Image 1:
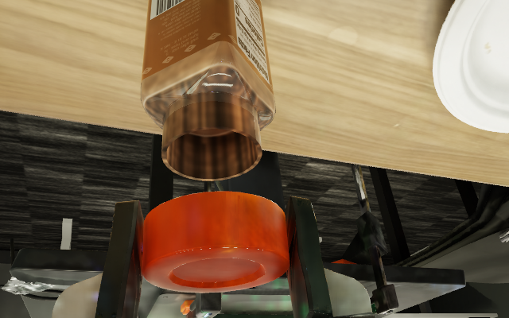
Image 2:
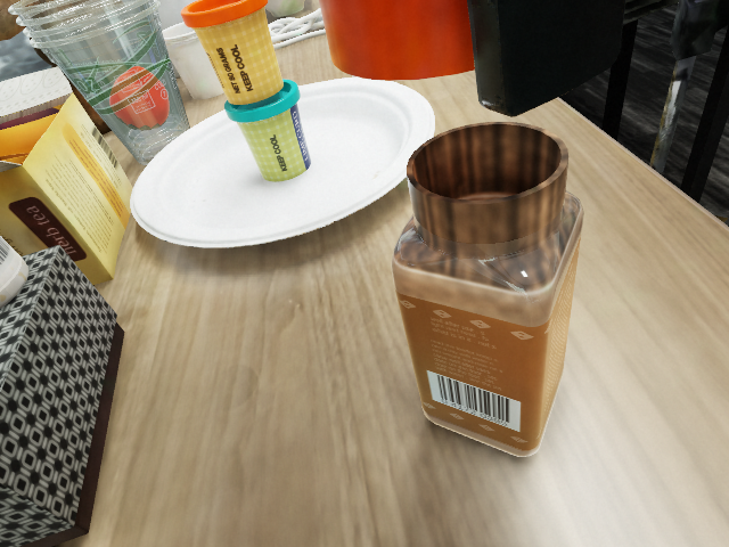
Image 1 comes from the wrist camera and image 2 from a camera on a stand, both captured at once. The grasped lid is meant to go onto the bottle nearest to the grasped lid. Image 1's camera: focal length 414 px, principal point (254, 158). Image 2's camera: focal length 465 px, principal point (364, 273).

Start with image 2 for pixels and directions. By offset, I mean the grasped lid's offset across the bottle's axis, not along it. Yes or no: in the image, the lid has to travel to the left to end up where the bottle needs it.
No

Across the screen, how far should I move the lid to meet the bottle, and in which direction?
6.6 mm to the right

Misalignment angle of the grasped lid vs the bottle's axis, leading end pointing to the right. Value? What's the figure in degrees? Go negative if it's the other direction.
0

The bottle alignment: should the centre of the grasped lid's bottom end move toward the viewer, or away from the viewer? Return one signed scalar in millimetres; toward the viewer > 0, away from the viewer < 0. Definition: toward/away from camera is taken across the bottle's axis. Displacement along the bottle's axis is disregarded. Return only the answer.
-4.1

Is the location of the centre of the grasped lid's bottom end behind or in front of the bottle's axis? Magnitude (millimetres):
In front, 4.1 mm

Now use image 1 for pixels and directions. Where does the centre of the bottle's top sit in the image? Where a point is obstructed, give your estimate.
(212, 156)

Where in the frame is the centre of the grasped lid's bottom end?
(215, 223)

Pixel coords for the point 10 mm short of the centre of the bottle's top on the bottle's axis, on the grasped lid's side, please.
(213, 179)

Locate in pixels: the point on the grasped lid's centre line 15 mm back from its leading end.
(217, 270)

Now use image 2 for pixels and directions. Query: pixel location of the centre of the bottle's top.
(483, 158)

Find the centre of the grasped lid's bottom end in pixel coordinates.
(444, 32)

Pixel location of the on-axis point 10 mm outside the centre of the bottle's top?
(482, 118)

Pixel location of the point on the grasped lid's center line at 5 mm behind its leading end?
(442, 3)

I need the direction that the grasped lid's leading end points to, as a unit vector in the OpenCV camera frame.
[0.20, 0.72, 0.66]

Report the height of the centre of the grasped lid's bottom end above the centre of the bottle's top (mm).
30.4 mm

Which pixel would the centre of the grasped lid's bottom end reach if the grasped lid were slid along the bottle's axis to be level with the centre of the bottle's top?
(455, 170)

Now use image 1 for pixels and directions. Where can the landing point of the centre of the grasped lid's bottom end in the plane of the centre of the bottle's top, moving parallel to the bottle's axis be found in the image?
(213, 144)

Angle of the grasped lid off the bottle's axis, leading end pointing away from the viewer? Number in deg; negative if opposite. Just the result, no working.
0

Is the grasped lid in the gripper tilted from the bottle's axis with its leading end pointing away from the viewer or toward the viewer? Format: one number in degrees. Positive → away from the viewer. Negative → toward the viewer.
0
